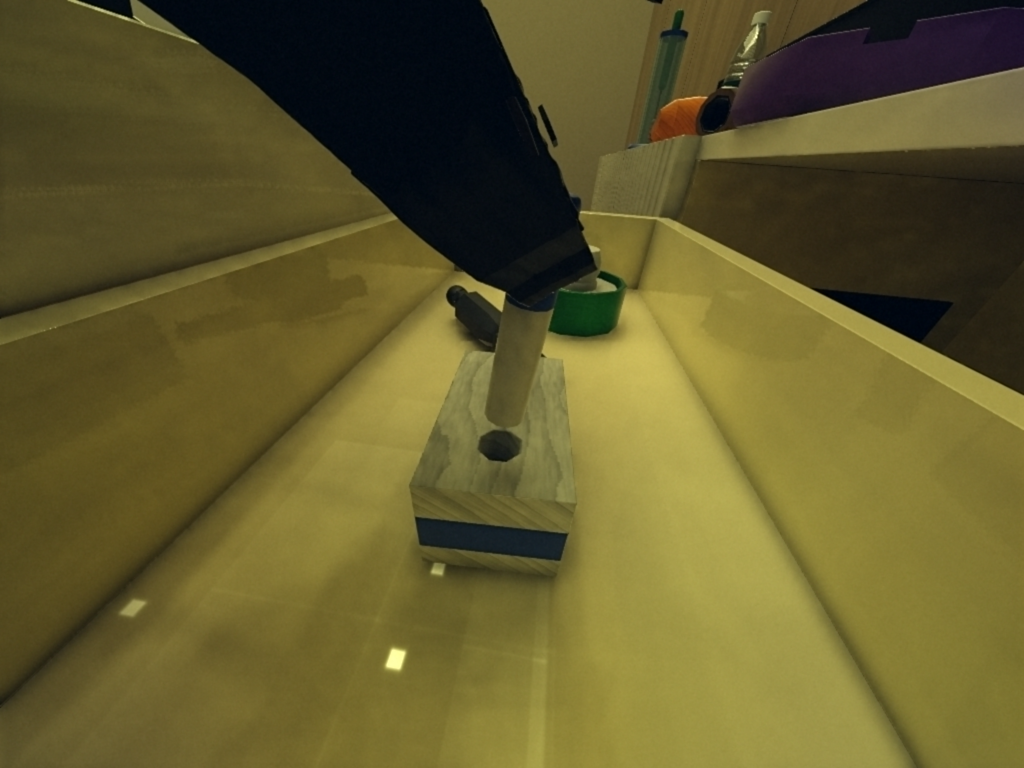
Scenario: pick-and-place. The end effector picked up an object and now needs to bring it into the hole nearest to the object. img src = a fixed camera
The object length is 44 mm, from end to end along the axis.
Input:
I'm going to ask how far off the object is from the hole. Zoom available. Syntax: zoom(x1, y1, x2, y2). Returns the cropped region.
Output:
zoom(340, 270, 610, 540)
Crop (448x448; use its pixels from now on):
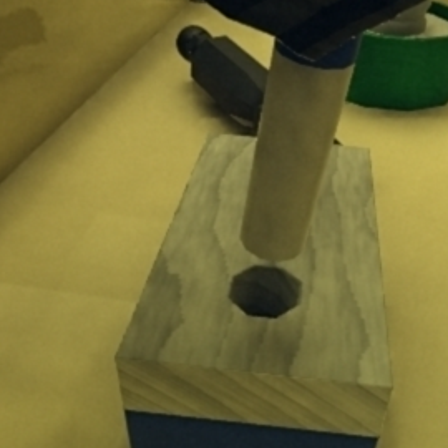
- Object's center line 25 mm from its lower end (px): [310, 68]

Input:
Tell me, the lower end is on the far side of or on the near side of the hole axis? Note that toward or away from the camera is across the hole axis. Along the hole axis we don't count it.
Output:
Near side

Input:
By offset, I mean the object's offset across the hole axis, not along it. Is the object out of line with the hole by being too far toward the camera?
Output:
Yes
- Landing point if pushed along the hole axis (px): [268, 302]

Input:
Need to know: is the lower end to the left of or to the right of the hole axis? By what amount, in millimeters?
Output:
Right, 0.5 mm

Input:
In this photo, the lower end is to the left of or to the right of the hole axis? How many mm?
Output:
Right, 0.5 mm

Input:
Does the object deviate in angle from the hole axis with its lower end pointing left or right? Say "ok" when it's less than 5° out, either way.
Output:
Left

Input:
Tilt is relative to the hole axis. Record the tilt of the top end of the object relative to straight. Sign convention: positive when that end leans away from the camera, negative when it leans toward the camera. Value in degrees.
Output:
-2°
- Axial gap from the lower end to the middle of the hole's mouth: 11.7 mm
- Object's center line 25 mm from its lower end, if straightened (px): [283, 62]
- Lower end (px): [272, 240]
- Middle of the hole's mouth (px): [265, 289]
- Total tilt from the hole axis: 7°
